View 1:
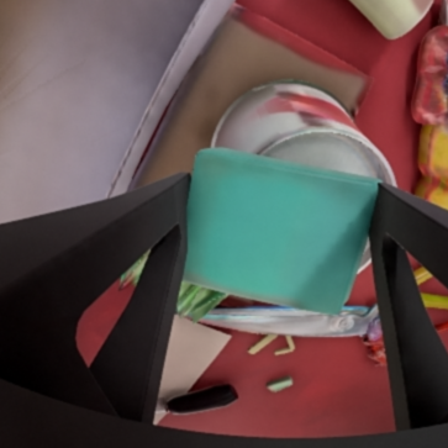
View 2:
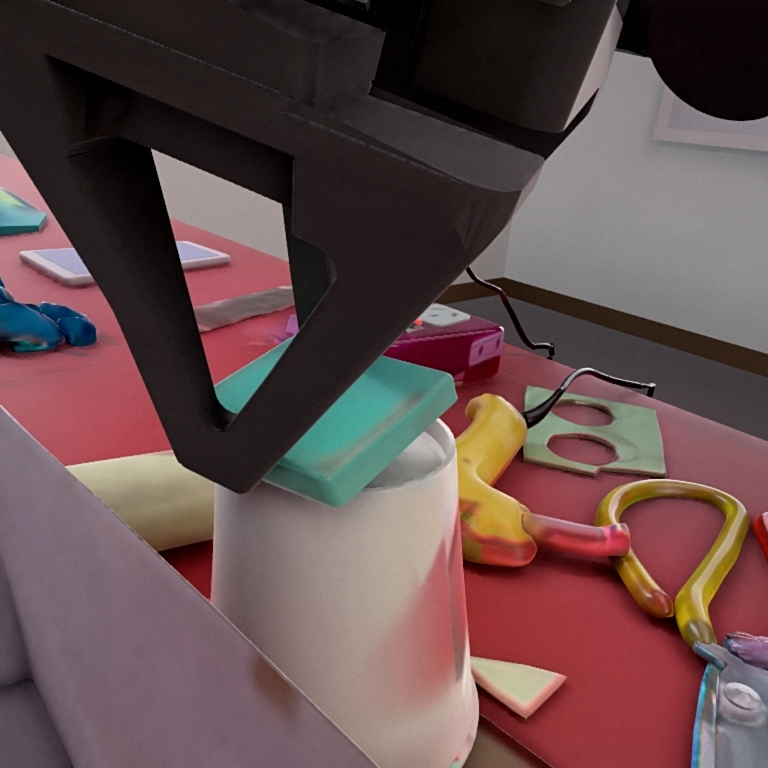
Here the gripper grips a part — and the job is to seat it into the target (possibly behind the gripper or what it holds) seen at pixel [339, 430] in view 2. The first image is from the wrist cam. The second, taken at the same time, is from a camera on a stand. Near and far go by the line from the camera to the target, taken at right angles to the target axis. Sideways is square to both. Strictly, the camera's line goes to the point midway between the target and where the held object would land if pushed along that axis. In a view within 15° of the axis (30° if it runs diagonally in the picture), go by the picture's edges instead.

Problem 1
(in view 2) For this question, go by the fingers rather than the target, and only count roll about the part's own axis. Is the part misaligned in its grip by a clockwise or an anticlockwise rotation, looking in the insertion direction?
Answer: Clockwise
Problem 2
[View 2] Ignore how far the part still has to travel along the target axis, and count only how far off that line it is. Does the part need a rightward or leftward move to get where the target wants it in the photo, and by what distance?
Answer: Rightward, 3 mm
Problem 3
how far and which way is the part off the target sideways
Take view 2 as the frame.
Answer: 3 mm left
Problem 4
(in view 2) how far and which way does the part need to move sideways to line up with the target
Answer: 3 mm right
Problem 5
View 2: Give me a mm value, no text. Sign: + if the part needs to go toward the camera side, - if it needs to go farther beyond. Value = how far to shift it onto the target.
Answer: -10
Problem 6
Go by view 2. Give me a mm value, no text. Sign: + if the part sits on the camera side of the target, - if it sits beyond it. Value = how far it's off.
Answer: 10
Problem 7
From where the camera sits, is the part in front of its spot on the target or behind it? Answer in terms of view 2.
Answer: in front
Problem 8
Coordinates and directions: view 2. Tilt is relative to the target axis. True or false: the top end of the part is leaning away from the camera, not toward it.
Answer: False
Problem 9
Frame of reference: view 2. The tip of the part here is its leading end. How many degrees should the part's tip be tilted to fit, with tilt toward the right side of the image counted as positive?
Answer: -4°
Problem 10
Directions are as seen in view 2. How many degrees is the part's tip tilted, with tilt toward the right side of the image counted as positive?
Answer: 4°
